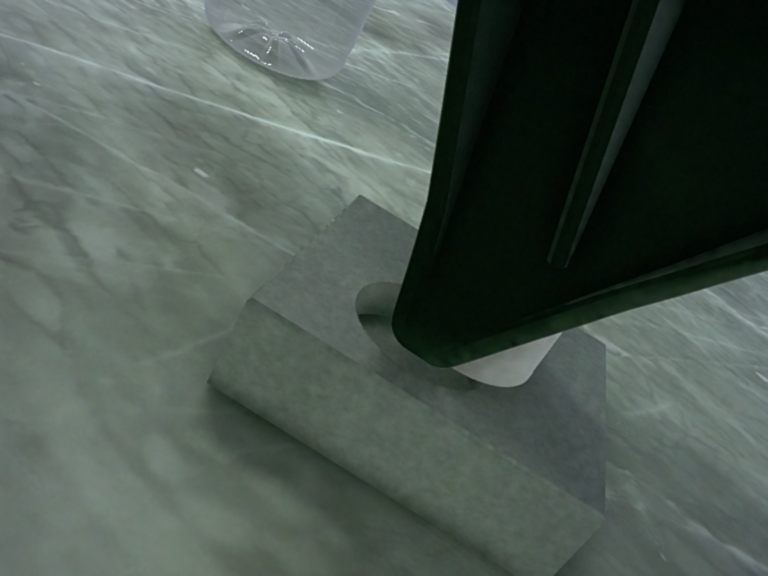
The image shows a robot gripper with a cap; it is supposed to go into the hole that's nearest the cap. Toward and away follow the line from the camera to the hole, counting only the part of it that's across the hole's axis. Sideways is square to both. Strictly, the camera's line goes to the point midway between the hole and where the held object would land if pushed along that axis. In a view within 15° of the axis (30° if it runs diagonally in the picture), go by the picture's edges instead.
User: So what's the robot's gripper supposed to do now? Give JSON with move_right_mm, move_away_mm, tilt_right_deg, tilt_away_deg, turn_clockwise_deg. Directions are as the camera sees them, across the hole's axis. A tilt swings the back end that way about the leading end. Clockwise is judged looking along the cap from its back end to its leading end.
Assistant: {"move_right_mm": -6.7, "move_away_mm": -4.7, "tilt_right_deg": 0, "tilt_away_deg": 1, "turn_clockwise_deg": 0}

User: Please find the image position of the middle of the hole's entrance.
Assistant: (426, 332)

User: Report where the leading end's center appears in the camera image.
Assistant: (467, 332)

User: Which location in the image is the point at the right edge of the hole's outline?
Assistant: (493, 377)

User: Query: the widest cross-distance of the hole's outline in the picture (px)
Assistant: 159

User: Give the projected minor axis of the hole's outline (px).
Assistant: 77

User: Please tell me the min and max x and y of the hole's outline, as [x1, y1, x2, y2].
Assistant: [355, 282, 494, 390]

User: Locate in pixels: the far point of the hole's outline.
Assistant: (447, 304)

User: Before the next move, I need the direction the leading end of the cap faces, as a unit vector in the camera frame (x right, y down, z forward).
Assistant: [-0.45, 0.75, 0.48]

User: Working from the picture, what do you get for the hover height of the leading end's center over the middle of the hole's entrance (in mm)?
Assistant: 2.6

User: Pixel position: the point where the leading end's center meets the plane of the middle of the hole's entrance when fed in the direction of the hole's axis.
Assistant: (460, 342)
